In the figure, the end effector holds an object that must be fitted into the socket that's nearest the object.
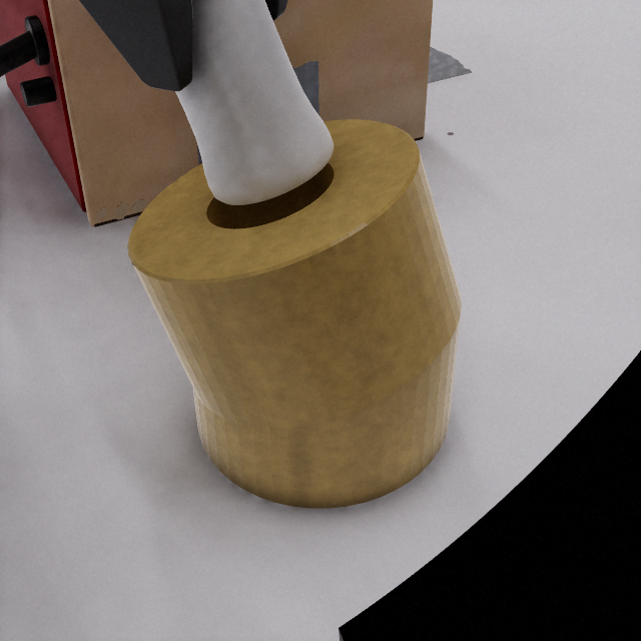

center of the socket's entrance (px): [269, 192]
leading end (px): [275, 172]
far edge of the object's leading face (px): [266, 152]
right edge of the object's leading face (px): [334, 146]
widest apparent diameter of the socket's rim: 135 px
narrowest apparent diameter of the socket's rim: 55 px
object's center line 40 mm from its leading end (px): [203, 9]
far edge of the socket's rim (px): [260, 167]
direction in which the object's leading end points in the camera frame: [0.36, 0.79, 0.50]
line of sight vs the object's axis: 68.8°
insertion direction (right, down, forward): [0.30, 0.79, 0.53]
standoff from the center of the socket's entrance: 2.4 mm
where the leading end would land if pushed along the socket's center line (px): [278, 181]

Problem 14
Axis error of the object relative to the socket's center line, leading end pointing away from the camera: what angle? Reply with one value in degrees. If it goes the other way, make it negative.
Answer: -2.0

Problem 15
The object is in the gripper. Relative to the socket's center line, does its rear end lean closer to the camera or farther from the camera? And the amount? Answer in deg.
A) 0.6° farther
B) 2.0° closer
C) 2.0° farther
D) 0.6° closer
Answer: C

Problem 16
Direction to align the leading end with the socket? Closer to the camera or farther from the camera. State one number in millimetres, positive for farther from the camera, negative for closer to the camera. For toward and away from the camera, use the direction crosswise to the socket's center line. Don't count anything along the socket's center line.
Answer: -3.7
